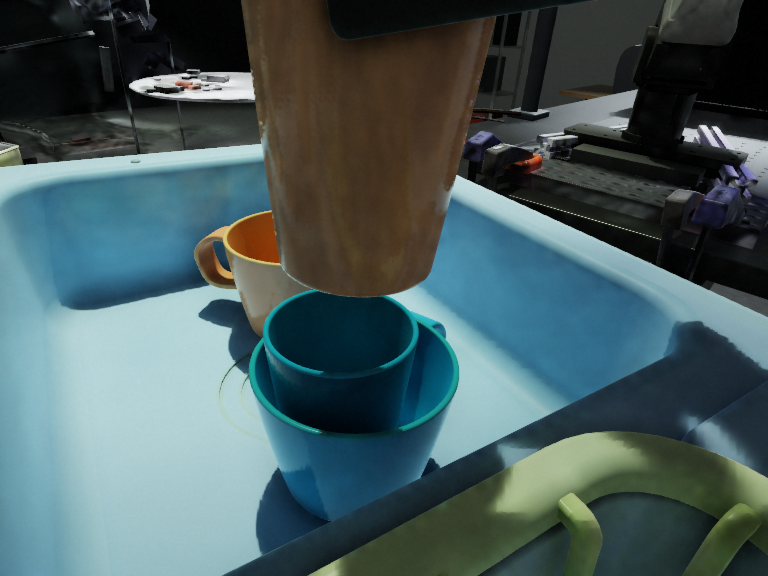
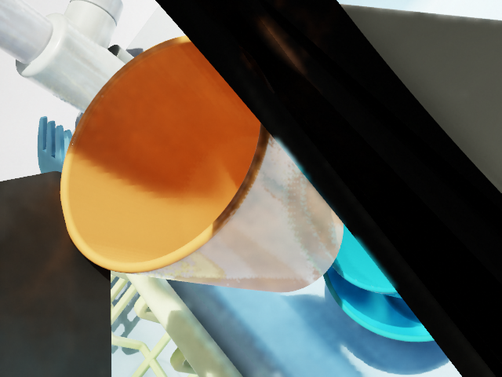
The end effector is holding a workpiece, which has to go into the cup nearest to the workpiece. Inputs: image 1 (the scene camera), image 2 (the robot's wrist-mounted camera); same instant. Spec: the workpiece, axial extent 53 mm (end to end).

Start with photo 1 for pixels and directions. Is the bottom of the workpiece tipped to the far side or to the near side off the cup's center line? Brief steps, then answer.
If it were straight, the workpiece would be seen about 63° from end-on
It's seen about 65° from end-on
Its top leans 65 - 63 = 2° to the far side, so its bottom points to the near side
Answer: Near side

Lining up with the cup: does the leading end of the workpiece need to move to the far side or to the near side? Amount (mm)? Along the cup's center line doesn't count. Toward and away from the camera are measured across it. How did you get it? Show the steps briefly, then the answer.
Photo 1: bottom at (356, 262), cup at (341, 325)
Photo 2: bottom at (286, 232), cup at (384, 221)
Let g be the gap along the axis, d the offset away from photo 1's camera, and s the offset to the right in photo 1
s ≈ 3.0 mm
In photo 1 it looks 12.5 mm out along the axis: 0.82 g + 0.57 d - 0.01 s = 12.5
In photo 2 it looks -20.0 mm across the axis (right is positive): 0.96 d - 0.27 s = -20.0
Solving: g = 29.2 mm, d = -20.0 mm
Answer: Far side, 20.0 mm

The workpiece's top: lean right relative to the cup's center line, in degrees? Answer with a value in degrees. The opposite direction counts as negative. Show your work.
Bottom at (356, 262)
30 mm back along its center line: (364, 105)
If it were straight, that would be at (360, 106)
The difference has a component of 4.3 px right
At about 5.84 px/mm, that's 4.3 / 5.84 = 0.7 mm
Its top leans asin(0.7 / 30) = 1° that way, so its bottom points left
Answer: 1

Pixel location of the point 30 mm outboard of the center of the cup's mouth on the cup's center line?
(343, 219)

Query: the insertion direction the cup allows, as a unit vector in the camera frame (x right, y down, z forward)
[-0.05, 0.86, 0.50]

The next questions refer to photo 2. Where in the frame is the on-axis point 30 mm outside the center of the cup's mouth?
(351, 185)

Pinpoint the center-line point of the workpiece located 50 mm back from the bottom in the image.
(162, 149)

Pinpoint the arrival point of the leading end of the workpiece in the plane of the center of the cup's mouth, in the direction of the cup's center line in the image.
(328, 258)

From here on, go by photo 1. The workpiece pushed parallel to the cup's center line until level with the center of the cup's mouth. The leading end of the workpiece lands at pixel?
(353, 374)

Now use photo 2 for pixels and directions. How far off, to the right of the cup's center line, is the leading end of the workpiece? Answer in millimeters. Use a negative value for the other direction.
-18.2

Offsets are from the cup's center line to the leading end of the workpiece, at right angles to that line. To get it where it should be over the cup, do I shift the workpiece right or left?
right
